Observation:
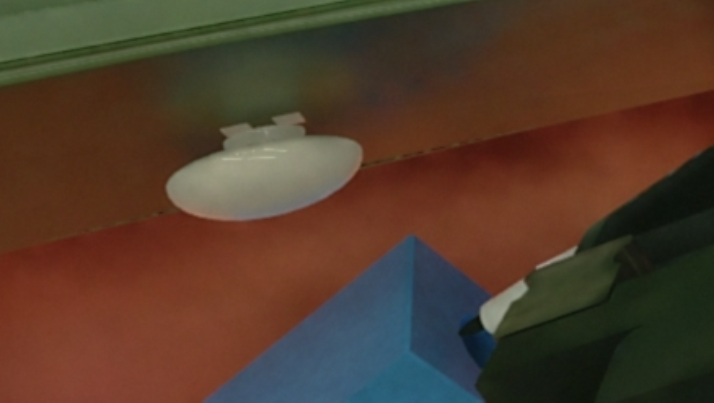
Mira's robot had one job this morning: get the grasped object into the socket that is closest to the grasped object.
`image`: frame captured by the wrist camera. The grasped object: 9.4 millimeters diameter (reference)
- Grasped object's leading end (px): x=460, y=333
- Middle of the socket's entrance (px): x=486, y=347
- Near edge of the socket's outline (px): x=472, y=359
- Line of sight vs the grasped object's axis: 61°
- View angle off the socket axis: 66°
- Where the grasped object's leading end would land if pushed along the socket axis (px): x=448, y=343
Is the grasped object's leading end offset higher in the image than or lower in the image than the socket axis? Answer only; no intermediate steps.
Higher
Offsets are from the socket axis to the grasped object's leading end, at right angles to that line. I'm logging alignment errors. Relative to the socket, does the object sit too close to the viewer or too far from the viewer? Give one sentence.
It sits too close to the viewer.
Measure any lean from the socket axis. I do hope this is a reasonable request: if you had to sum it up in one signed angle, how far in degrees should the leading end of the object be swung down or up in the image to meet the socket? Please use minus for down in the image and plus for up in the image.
-12°
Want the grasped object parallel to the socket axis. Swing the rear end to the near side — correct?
No
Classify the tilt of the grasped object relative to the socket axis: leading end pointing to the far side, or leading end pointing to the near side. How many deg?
Far side, 5°
